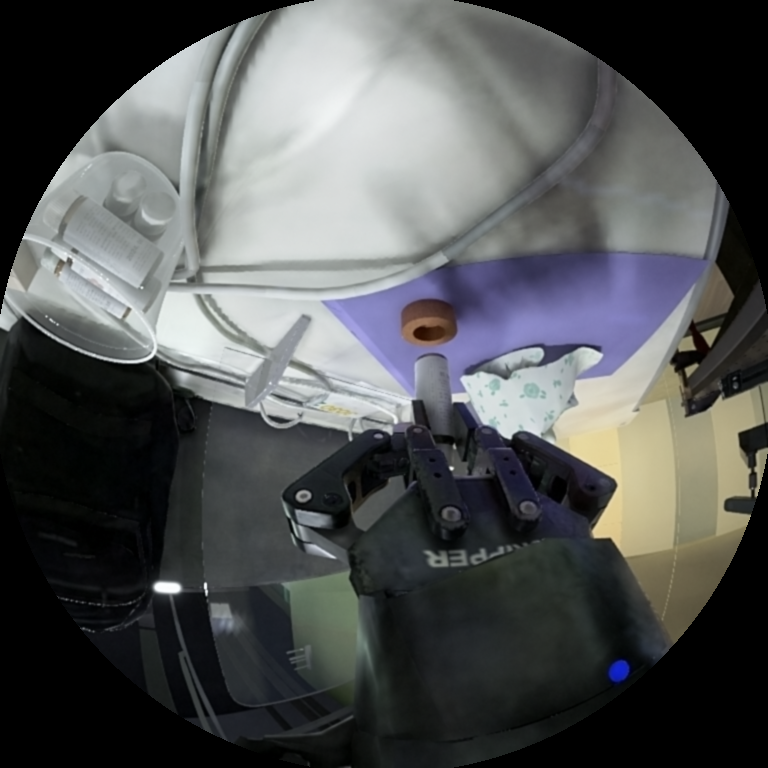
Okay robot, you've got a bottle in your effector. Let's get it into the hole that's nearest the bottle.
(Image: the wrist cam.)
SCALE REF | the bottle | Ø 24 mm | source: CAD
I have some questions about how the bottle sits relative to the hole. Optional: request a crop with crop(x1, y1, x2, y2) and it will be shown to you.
crop(280, 250, 510, 480)
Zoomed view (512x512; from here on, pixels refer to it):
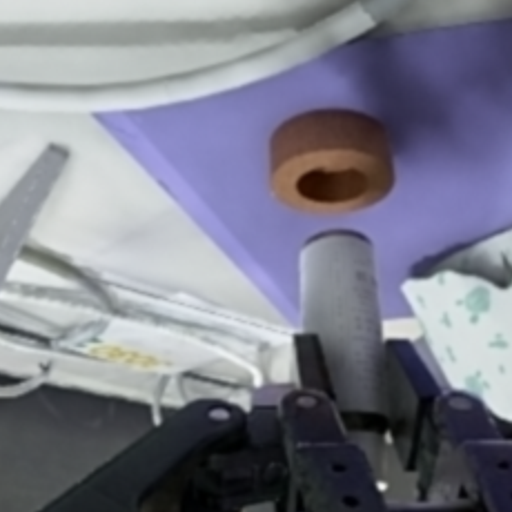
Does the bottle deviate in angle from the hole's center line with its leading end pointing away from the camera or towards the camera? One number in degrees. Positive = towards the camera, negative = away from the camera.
-9
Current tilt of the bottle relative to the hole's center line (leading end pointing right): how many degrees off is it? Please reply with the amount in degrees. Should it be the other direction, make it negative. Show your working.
Leading end at (337, 247)
50 mm back along its center line: (345, 397)
If it were straight, that would be at (343, 404)
The difference has a component of 2.1 px right
At about 3.48 px/mm, that's 2.1 / 3.48 = 0.6 mm
Its tail end leans asin(0.6 / 50) = 1° that way, so its leading end points left
Final answer: -1
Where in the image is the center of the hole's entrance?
(332, 185)
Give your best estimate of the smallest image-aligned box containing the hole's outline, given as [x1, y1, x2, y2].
[295, 165, 369, 203]
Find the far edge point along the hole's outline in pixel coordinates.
(333, 203)
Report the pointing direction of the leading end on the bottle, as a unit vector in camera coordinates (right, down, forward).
[0.03, -0.88, 0.48]
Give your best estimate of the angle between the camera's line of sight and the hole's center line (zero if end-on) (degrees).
60
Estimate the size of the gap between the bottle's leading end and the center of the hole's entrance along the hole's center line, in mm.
24.1
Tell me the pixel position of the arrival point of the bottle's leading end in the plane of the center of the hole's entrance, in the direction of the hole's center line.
(333, 182)
